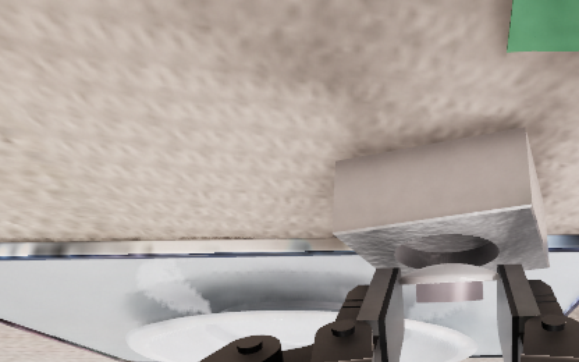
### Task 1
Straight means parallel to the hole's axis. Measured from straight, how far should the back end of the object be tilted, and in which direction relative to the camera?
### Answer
17°, toward the camera
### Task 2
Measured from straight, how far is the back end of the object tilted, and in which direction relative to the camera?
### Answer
17°, away from the camera
